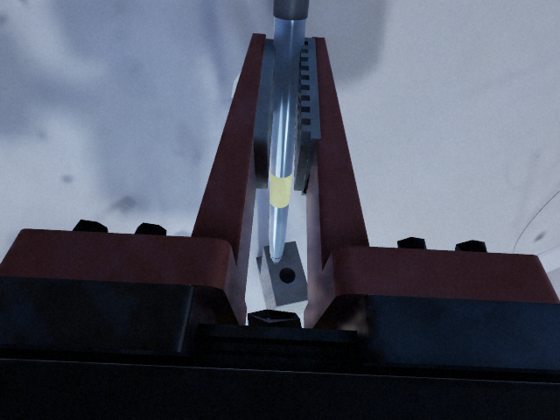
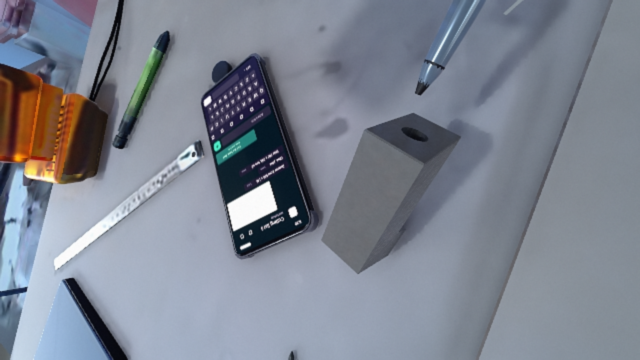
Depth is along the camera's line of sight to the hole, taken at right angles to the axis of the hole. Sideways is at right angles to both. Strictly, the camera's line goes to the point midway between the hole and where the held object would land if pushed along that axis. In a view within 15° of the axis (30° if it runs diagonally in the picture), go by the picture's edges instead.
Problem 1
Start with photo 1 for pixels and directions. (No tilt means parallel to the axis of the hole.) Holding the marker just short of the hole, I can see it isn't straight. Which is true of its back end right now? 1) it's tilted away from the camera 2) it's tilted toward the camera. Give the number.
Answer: 1
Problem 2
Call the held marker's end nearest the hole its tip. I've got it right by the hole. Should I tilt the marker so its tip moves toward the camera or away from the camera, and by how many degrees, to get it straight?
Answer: Tip away from the camera, 9.8°
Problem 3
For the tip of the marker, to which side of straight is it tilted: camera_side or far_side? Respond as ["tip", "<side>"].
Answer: ["tip", "camera_side"]
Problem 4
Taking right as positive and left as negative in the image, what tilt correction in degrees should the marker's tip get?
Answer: -5.7°
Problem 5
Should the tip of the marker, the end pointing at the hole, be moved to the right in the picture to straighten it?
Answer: No
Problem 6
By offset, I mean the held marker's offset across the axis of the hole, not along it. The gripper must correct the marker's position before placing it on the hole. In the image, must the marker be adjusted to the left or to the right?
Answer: To the right
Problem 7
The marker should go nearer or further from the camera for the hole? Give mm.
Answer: Nearer, 1.1 mm.
